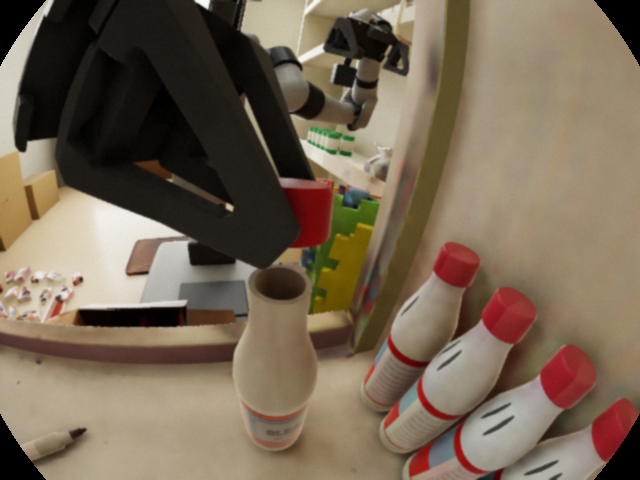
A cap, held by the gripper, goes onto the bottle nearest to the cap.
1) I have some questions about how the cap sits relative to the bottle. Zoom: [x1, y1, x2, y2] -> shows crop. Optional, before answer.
[160, 150, 370, 360]
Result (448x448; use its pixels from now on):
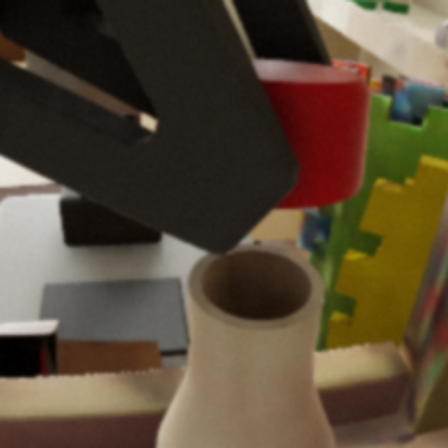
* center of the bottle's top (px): (256, 282)
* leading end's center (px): (269, 174)
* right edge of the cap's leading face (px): (361, 180)
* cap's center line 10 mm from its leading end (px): (274, 102)
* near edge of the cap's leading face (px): (266, 208)
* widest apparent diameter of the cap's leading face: 185 px
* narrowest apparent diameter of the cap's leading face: 59 px
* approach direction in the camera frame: [-0.15, 0.87, 0.47]
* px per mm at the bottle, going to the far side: 4.1
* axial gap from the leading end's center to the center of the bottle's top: 18.8 mm
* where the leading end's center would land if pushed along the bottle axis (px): (260, 282)

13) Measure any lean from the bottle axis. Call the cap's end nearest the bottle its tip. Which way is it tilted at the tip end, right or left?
right

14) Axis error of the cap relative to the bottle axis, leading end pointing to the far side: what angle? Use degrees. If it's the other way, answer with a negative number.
-9.1
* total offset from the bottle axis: 0.5 mm
